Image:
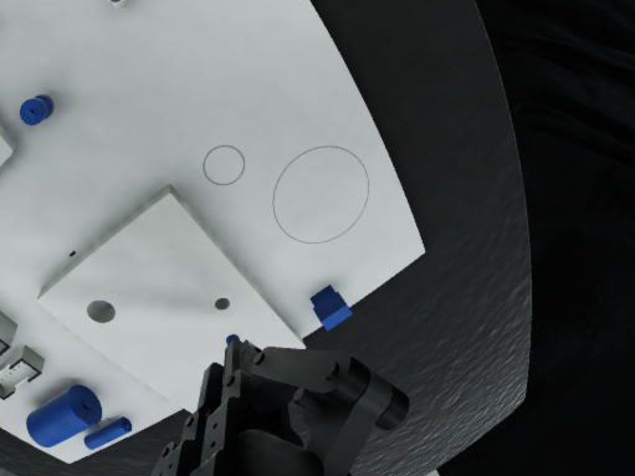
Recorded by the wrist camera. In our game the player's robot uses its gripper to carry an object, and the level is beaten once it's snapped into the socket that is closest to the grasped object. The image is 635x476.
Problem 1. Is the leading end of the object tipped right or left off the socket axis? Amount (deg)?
Can't tell exactly from this view: somewhere between 8° left and 27° right. I'd look again from closer, or from another side.

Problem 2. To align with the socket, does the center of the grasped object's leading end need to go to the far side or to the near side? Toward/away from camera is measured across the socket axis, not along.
near side

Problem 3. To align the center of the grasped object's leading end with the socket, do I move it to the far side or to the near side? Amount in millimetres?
10.0 mm to the near side

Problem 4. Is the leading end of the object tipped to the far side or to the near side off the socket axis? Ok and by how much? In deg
Hard to tell from this view: somewhere between 27° to the near side and 8° to the far side. I'd look again from closer, or from another side.
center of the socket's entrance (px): x=222, y=304
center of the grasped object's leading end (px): x=232, y=338
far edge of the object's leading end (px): x=233, y=343
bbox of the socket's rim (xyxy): [215, 298, 229, 310]
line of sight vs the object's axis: 46°
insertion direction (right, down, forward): [-0.22, -0.46, 0.86]
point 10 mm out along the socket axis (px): x=225, y=315
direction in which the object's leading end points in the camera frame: [-0.23, -0.47, 0.85]
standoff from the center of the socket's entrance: 20.0 mm
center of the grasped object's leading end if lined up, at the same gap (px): x=228, y=326
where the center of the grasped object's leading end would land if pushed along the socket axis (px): x=226, y=316
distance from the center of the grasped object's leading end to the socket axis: 10.0 mm
